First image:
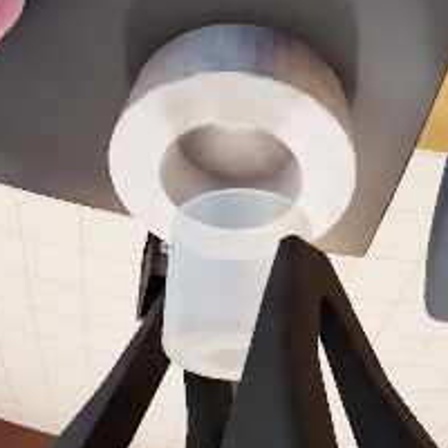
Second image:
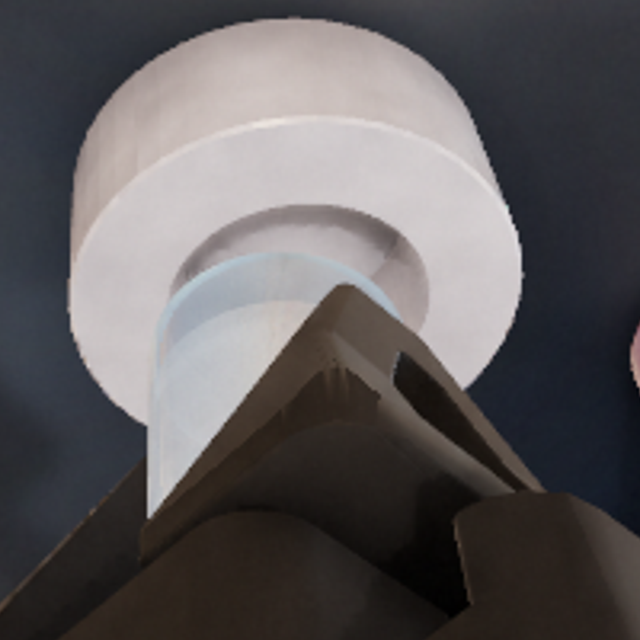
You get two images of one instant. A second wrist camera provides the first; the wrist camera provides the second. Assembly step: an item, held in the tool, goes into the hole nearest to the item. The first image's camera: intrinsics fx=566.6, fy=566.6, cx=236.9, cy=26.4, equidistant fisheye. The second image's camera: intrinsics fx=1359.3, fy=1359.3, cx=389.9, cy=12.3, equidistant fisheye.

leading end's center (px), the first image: x=241, y=230
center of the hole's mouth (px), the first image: x=230, y=180
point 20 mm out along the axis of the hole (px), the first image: x=223, y=234
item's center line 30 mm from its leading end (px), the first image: x=238, y=339
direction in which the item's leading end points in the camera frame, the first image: [0.03, -0.58, 0.81]
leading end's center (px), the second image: x=279, y=361
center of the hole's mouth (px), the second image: x=299, y=308
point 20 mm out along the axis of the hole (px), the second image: x=316, y=406
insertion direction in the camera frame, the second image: [-0.17, -0.49, 0.86]
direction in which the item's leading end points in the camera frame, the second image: [-0.11, -0.34, 0.94]
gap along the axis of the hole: 14.6 mm
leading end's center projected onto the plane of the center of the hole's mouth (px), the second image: x=269, y=292
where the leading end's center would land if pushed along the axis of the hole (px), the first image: x=245, y=192

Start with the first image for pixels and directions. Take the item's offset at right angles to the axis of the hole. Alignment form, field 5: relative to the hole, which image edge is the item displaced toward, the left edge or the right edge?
Right edge

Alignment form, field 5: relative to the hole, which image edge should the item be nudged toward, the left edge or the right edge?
Left edge

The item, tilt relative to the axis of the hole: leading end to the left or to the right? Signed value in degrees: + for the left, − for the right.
+4

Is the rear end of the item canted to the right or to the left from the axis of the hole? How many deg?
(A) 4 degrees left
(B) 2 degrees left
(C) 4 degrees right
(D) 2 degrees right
C

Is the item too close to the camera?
No.

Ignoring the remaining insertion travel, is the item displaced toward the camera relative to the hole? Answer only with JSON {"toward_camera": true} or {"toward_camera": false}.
{"toward_camera": false}

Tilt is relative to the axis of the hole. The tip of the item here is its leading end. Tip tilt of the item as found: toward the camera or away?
As found, the tip is tilted 10° toward the camera.
